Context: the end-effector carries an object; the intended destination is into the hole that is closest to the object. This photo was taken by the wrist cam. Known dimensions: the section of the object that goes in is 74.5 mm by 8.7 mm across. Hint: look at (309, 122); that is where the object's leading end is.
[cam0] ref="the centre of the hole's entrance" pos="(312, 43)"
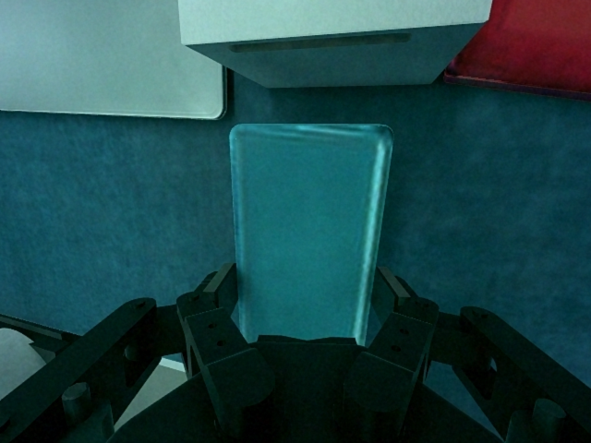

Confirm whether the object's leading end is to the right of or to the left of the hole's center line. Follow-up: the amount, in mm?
Right, 0.1 mm

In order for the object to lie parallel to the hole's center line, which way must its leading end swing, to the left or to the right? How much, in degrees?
Right, 2°

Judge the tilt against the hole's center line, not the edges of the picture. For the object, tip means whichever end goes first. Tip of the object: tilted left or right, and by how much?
Left by 2°

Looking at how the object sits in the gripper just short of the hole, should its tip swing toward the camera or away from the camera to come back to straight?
Its tip should swing 4° away from the camera.

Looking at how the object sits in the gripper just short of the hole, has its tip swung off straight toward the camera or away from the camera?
Its tip has swung 4° toward the camera.

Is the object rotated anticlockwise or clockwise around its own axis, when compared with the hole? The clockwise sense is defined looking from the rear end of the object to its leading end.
Clockwise

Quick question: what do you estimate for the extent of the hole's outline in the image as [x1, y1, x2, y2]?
[227, 33, 410, 52]

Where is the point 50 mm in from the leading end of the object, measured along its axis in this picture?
(308, 227)

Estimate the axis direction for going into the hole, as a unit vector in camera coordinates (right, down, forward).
[0.03, -0.96, -0.28]

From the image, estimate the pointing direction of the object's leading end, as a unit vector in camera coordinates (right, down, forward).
[-0.01, -0.94, -0.35]

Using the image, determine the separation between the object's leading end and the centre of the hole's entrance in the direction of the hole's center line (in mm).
30.3 mm

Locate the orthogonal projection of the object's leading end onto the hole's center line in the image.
(308, 122)

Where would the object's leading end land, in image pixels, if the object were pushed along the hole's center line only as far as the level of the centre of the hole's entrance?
(312, 44)
